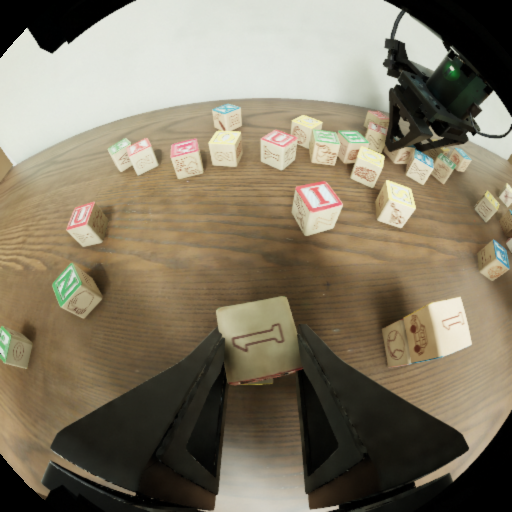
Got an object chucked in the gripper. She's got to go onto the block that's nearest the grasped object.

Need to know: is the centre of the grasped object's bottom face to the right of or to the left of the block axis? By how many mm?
7.4 mm right
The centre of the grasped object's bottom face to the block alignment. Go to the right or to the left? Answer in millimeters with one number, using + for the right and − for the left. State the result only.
-7.4
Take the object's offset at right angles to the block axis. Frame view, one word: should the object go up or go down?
down
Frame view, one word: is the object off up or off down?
up
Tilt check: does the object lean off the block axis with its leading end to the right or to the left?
left
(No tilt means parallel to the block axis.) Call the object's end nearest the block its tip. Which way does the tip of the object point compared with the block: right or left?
Left
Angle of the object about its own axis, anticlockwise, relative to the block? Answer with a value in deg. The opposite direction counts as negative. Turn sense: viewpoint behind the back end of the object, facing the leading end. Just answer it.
10
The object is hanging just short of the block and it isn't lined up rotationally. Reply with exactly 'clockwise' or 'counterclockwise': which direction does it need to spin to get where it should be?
clockwise
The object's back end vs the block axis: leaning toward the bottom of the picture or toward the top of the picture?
up
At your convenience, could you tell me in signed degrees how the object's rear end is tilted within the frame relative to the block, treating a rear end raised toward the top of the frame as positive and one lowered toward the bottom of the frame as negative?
+4°
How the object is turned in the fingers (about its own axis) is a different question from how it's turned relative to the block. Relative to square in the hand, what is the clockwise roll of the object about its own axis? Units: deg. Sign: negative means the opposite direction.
-12
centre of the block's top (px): (243, 357)
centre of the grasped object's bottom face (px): (257, 351)
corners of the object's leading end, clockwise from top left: (224, 328), (278, 318), (293, 373), (234, 385)
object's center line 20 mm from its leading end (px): (258, 343)
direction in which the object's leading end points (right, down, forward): [-0.02, 0.57, 0.82]
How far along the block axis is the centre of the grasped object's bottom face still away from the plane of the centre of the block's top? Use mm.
Can't tell exactly when looking along the axis: about 0 to 12 mm. A side view would help.
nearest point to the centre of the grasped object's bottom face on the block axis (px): (242, 356)
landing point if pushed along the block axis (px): (257, 352)
